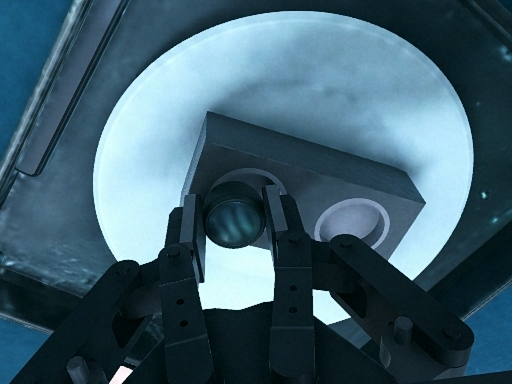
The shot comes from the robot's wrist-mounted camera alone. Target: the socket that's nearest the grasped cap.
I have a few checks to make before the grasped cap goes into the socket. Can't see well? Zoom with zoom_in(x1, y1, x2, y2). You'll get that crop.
zoom_in(130, 100, 330, 300)
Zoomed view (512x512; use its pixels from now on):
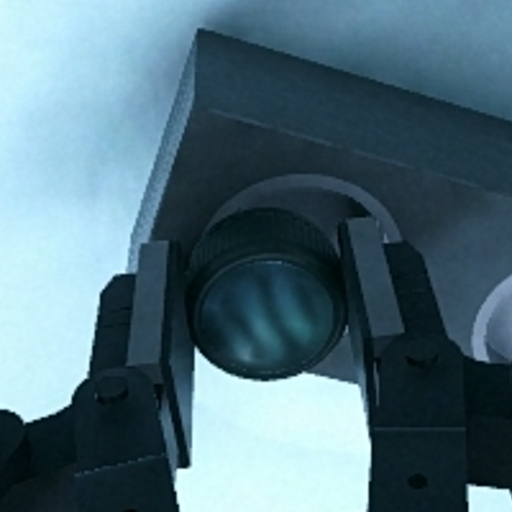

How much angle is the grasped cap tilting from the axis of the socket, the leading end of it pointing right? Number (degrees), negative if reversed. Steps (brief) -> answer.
Leading end at (264, 273)
10 mm back along its center line: (266, 301)
If it were straight, that would be at (266, 305)
The difference has a component of 0.7 px right
At about 5.55 px/mm, that's 0.7 / 5.55 = 0.1 mm
Its back end leans asin(0.1 / 10) = 1° that way, so its leading end points left
Final answer: -1

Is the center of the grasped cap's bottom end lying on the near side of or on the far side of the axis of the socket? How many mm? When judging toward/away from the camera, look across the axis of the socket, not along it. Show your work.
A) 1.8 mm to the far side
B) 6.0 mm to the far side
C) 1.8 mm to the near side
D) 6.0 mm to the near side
Leading end at (264, 273), socket at (301, 262)
Gap along the axis ≈ 5.4 mm
Pushed straight in, it lands at (264, 257)
Its miss has a component of 7.9 px to the near side
Scale that way ≈ 4.28 px/mm
Offset = 7.9 / 4.28 = 1.8 mm
Final answer: C

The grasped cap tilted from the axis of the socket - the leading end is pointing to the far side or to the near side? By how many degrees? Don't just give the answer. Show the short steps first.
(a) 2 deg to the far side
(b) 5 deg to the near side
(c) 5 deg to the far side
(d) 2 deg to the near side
If it were straight, the grasped cap would be seen about 35° from end-on
It's seen about 30° from end-on
Its back end leans 35 - 30 = 5° to the near side, so its leading end points to the far side
Final answer: c

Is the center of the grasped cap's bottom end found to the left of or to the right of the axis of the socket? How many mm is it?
left, 7.0 mm

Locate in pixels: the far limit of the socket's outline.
(304, 333)

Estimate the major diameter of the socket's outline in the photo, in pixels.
178 px

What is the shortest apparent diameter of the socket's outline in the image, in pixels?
146 px

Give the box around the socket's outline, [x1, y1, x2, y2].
[211, 186, 389, 333]

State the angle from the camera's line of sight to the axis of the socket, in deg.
35 deg
